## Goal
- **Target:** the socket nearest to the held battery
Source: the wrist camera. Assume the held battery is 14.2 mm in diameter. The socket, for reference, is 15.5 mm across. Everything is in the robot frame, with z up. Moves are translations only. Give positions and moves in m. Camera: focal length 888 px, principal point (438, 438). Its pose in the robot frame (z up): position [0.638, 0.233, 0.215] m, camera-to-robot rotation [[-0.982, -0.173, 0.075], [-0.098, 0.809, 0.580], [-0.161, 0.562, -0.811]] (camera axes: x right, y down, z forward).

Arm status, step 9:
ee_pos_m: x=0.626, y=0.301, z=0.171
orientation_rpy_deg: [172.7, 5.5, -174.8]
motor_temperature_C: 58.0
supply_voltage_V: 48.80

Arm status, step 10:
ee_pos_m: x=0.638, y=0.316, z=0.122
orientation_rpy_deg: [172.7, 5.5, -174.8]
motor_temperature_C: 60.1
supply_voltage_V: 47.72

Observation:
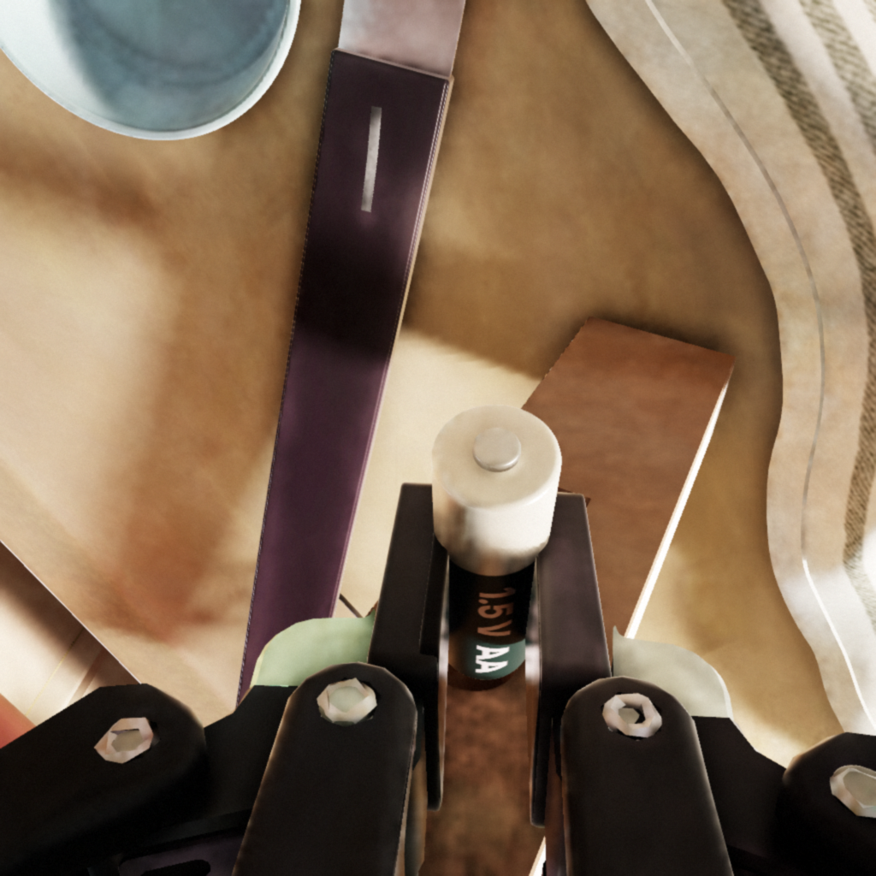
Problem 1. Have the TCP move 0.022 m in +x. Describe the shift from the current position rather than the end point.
x=0.022, y=0.000, z=0.000

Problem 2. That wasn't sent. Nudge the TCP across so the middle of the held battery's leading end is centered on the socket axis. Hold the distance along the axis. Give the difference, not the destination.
x=0.002, y=0.000, z=0.000

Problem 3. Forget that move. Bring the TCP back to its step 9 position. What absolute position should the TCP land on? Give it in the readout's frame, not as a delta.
x=0.626, y=0.301, z=0.171
